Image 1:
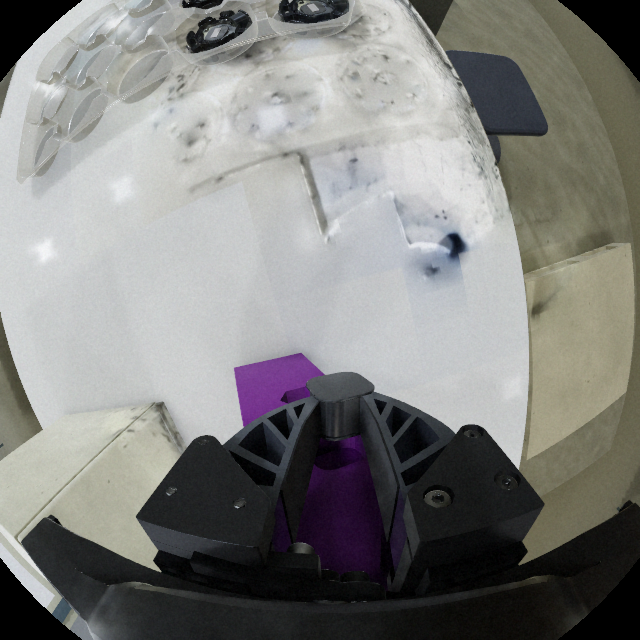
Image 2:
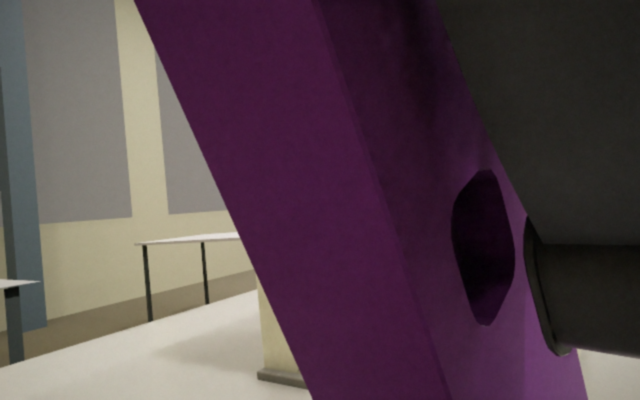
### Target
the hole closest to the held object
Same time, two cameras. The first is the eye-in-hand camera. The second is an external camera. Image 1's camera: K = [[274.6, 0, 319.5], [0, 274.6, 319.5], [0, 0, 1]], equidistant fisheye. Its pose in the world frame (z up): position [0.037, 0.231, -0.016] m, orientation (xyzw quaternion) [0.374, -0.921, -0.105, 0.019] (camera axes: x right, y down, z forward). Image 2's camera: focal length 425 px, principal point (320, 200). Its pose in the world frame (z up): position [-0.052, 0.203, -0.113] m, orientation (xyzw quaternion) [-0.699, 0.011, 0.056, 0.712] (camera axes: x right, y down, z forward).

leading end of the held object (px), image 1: (340, 424)
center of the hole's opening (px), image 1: (337, 448)
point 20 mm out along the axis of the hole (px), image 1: (332, 414)
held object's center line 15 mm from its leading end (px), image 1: (339, 396)
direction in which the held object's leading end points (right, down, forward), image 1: [0.06, 0.98, 0.19]
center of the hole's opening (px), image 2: (487, 243)
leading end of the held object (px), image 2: (552, 260)
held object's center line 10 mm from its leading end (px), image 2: (621, 262)
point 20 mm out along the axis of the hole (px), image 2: (606, 241)
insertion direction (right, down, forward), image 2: [-0.74, 0.08, 0.67]
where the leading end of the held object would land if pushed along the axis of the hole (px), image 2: (482, 259)
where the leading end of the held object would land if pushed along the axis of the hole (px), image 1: (343, 444)
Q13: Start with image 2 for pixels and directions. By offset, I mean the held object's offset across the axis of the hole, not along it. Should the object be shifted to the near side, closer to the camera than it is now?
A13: No
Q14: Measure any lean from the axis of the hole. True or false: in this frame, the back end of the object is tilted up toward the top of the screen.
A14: False
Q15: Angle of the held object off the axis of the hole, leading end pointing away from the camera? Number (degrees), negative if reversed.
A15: 4
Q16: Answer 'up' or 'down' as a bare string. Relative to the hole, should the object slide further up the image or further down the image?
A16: up
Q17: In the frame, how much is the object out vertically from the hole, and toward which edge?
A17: 3.1 mm, toward the bottom edge
